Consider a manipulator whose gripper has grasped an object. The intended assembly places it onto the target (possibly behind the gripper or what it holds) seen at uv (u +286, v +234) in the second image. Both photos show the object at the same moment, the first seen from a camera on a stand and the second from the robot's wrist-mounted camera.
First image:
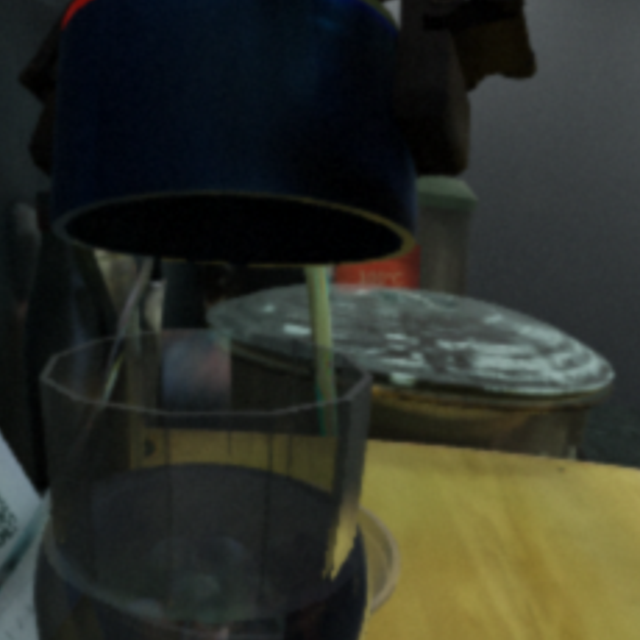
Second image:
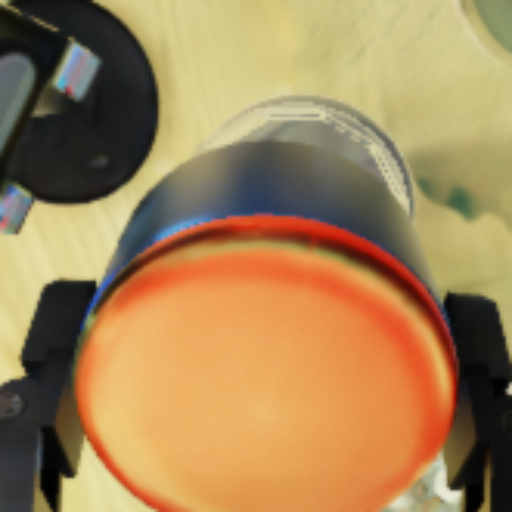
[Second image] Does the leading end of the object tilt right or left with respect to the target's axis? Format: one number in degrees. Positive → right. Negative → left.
-4.7
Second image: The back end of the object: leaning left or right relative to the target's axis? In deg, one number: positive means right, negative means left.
4.7
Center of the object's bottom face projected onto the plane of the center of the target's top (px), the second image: [280, 272]
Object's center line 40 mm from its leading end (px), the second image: [266, 406]
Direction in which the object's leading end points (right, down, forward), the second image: [-0.01, -0.51, 0.86]
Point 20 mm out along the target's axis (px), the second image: [278, 246]
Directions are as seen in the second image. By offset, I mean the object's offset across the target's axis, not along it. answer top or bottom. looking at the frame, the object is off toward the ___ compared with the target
bottom
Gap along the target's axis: 21 mm
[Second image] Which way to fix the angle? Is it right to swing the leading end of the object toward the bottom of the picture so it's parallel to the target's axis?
Yes
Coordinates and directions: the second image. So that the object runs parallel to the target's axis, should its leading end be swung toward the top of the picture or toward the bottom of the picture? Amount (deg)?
Down, 15.0 degrees
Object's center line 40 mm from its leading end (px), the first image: [231, 36]
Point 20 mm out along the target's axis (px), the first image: [203, 246]
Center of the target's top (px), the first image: [205, 362]
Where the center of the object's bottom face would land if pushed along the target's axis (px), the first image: [234, 352]
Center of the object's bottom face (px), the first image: [233, 237]
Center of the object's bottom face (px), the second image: [271, 291]
